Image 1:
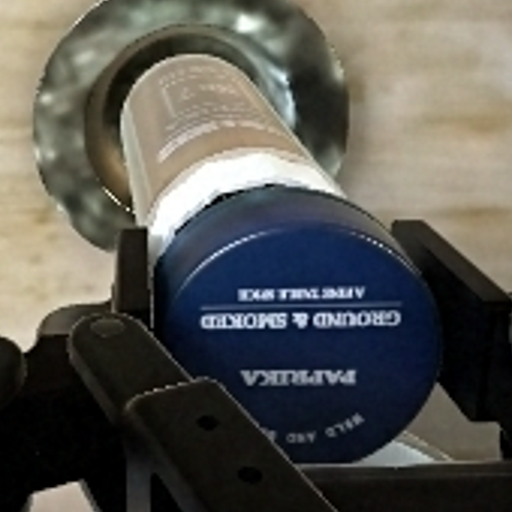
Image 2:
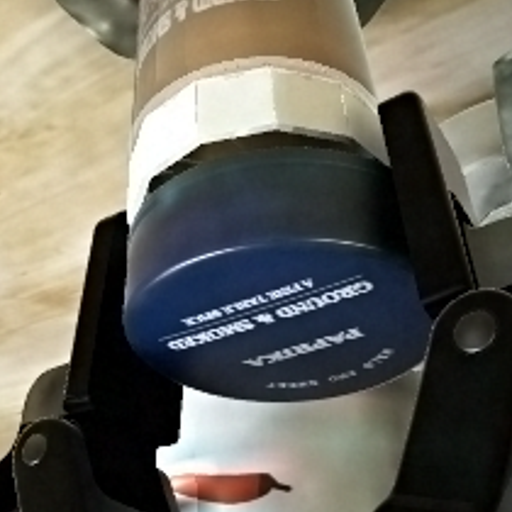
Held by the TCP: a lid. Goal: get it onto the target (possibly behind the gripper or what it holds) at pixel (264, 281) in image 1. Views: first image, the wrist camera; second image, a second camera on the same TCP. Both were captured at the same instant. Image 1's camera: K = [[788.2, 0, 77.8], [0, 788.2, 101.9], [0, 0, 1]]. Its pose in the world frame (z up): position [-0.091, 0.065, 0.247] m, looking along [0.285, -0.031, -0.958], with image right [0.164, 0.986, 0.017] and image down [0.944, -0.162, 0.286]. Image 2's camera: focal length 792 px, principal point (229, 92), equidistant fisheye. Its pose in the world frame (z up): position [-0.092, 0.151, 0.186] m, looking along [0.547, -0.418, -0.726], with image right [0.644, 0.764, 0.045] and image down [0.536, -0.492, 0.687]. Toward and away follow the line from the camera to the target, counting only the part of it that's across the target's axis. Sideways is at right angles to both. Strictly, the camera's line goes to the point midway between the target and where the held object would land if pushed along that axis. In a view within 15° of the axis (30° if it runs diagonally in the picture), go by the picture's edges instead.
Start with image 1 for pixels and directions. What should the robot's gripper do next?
Swing the lid's back end 2.9 deg away from the camera, pivoting on its leading end. Shift the lid 3.5 mm towards the camera. Then slide it straight on.
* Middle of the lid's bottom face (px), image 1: (279, 310)
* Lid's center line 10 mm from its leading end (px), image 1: (291, 338)
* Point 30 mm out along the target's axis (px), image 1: (308, 373)
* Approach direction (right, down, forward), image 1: [-0.02, -0.29, 0.96]
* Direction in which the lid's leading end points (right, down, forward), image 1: [0.04, -0.26, 0.97]
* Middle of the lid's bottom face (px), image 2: (286, 252)
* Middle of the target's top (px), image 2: (265, 219)
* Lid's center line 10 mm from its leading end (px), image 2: (288, 304)
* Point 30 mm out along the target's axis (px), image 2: (280, 381)
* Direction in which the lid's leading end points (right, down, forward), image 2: [0.02, -0.69, 0.73]
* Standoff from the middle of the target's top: 5.9 mm
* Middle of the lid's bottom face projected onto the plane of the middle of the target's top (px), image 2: (283, 224)
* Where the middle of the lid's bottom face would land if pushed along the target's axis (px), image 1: (271, 294)
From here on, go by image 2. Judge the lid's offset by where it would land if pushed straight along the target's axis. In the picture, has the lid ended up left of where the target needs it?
No
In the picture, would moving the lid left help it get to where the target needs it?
Yes
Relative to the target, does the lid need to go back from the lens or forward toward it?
Forward toward the lens, 2.0 mm.
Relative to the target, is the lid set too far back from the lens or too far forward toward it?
Too far back from the lens, 2.0 mm.
